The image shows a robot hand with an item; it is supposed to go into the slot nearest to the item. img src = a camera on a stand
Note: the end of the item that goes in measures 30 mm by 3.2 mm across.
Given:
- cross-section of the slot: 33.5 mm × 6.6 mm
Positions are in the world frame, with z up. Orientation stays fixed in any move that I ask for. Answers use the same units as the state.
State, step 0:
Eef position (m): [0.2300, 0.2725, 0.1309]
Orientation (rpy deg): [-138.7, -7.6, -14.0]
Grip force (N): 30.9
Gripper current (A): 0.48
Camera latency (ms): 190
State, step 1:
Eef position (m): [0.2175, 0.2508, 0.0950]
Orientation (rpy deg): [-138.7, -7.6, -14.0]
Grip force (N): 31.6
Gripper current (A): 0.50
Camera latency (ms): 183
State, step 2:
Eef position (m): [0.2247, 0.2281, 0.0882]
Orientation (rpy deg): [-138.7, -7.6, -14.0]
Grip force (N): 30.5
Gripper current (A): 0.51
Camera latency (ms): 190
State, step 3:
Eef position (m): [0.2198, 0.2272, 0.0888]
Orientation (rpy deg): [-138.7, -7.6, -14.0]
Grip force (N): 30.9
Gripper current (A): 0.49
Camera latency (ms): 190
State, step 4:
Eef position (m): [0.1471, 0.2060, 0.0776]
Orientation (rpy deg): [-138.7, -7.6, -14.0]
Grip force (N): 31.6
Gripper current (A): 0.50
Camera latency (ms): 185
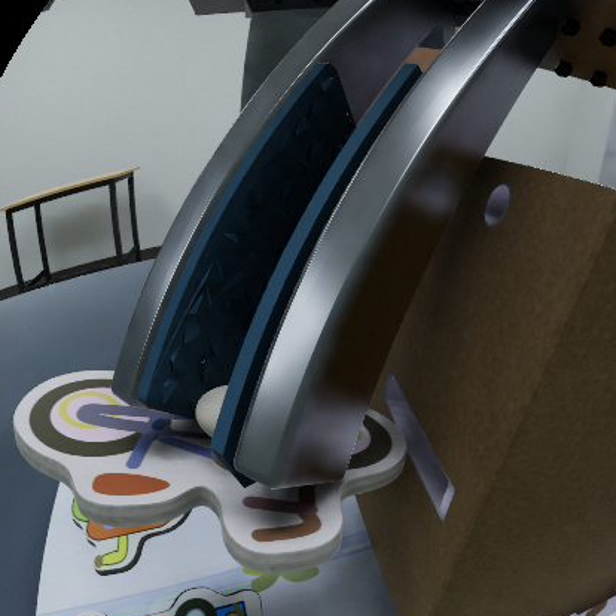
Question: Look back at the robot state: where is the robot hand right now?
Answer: [0.1471, 0.2060, 0.0776]
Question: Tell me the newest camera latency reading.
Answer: 185 ms
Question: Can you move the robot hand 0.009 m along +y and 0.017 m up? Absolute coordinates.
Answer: [0.1471, 0.2150, 0.0946]
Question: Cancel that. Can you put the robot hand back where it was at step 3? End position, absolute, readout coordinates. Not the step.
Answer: [0.2198, 0.2272, 0.0888]
